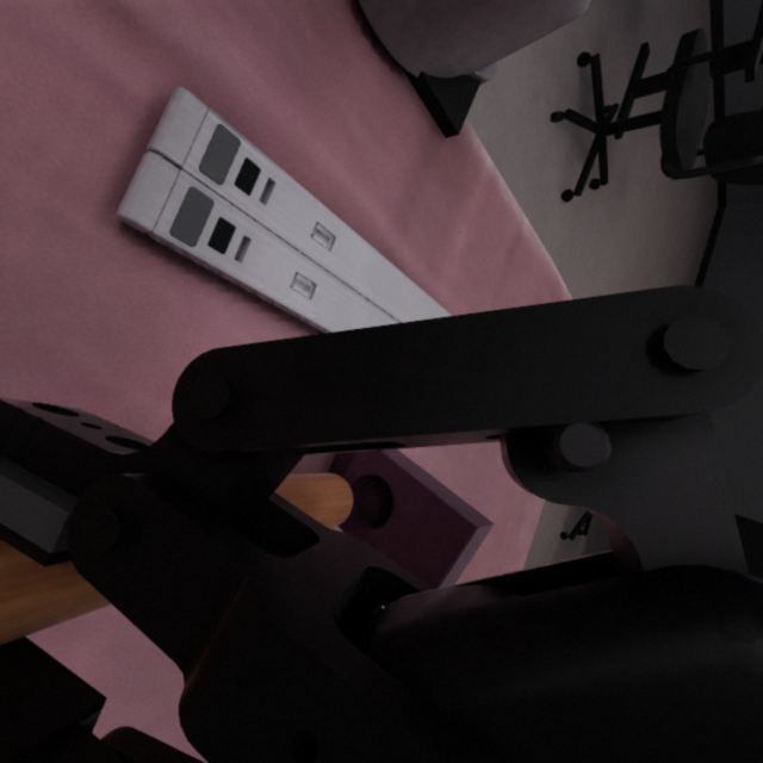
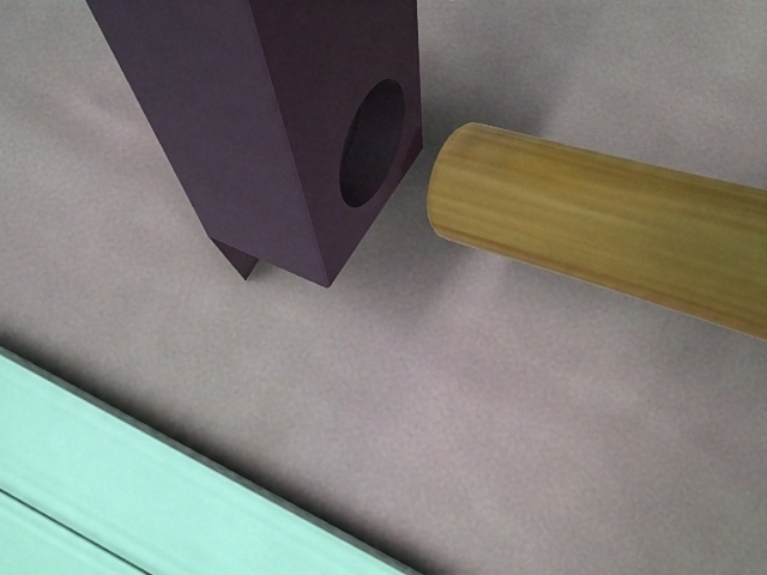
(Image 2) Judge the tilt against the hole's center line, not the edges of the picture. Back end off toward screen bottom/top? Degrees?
Toward screen top, 4°
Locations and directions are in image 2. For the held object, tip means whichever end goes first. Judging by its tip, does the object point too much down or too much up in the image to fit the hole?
down
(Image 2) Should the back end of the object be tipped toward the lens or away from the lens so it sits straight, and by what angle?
Away from the lens, 12°
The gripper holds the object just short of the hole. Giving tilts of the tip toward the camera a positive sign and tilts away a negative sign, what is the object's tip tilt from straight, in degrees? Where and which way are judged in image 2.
-12°
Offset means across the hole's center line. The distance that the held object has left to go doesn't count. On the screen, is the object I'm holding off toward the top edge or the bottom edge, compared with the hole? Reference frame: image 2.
bottom
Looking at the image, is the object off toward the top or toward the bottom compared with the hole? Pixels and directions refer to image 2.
It's off toward the bottom of the image.
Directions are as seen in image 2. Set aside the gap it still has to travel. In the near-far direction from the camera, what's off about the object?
It's too far from the camera.
